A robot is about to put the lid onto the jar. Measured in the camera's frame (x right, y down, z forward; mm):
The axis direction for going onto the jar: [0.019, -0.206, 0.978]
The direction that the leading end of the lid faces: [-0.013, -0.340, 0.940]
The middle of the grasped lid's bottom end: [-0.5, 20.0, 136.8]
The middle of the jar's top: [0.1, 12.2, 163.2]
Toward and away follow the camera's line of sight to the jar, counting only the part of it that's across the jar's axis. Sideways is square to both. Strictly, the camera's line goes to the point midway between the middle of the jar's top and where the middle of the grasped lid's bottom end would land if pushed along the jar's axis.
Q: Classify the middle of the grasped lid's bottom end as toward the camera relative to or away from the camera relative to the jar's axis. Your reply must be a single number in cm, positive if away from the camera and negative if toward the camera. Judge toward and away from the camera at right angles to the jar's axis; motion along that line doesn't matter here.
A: 0.2
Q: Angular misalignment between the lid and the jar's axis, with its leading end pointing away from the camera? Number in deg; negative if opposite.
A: -8
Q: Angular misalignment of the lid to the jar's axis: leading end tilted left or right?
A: Left
